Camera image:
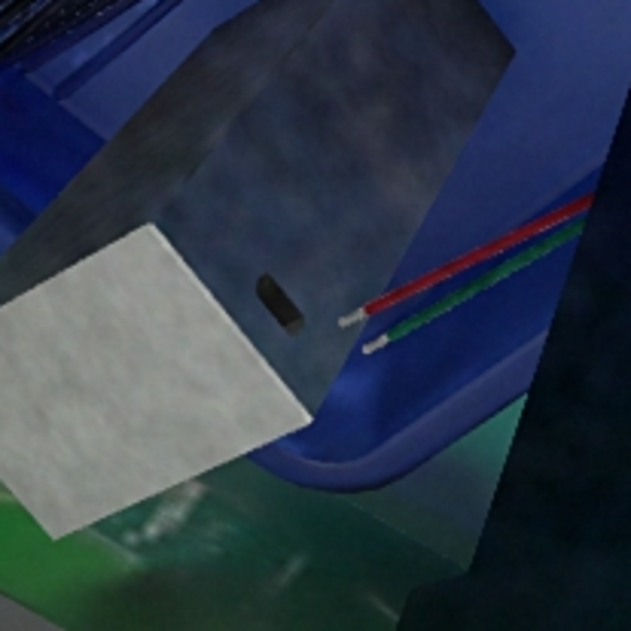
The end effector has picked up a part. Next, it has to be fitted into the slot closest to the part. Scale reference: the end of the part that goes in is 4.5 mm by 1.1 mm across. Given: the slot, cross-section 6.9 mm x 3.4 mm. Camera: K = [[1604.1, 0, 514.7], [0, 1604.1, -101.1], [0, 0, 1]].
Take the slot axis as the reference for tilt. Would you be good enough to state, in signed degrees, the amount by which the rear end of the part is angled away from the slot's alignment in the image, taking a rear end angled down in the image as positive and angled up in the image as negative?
-2°
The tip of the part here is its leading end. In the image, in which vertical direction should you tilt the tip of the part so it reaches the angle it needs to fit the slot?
Up
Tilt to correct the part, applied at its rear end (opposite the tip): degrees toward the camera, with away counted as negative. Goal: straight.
3°
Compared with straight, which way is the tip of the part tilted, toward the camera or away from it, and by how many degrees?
Toward the camera, 3°
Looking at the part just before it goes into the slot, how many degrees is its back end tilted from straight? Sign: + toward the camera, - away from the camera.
-3°
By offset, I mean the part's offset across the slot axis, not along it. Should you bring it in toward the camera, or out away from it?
Out away from it
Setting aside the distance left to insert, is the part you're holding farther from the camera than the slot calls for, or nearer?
Nearer
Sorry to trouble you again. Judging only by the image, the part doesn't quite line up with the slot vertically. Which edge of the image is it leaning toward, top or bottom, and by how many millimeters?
Bottom, 6 mm
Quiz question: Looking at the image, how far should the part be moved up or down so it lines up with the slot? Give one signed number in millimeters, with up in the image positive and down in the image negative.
+6 mm
